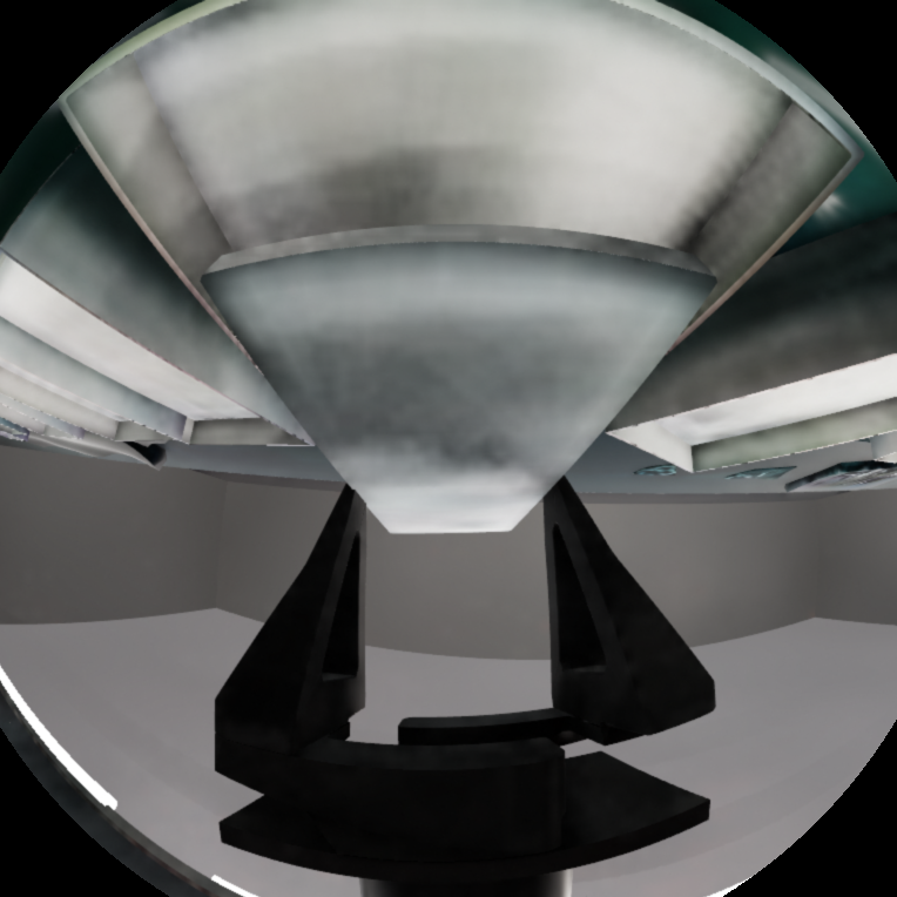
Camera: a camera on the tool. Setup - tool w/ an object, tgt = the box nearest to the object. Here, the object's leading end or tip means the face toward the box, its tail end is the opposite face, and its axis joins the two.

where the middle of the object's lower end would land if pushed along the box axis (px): (459, 391)

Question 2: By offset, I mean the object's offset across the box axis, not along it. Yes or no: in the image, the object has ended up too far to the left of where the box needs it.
No

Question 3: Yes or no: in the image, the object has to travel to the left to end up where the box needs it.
Yes

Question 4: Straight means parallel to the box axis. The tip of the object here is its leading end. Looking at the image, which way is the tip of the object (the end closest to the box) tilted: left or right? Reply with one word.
left

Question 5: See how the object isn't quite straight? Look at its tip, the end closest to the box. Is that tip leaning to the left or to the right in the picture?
Left

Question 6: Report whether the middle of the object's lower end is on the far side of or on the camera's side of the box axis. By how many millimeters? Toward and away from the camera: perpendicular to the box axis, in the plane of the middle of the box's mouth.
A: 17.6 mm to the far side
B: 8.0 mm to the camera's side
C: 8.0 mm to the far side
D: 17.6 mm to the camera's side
A
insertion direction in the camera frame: [0.07, -0.97, 0.25]
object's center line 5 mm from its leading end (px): (455, 488)
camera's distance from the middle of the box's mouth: 9.8 cm
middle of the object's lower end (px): (454, 471)

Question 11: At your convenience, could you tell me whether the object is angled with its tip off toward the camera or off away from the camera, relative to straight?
Away

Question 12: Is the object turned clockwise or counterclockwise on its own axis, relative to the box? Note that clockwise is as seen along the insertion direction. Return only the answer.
counterclockwise

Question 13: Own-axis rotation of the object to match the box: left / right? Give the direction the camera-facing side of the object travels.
right
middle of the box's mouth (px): (438, 363)
